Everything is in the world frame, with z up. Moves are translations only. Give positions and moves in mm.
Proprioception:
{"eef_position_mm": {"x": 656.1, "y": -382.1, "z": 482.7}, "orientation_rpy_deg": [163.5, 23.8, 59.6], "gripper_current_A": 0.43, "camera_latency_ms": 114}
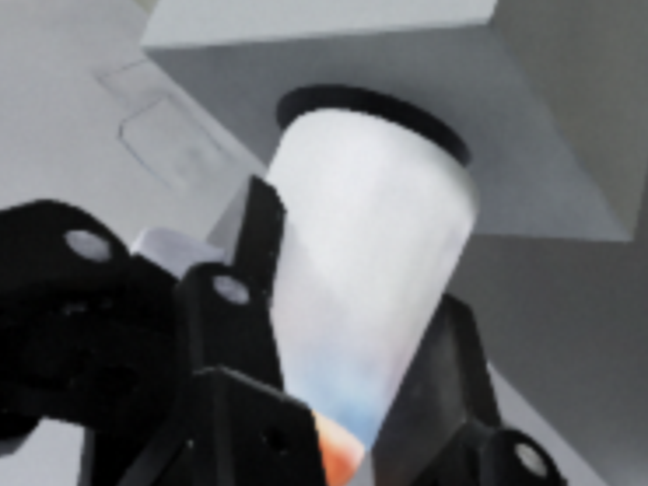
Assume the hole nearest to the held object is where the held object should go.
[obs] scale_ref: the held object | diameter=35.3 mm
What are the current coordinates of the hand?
{"x": 656.1, "y": -382.1, "z": 482.7}
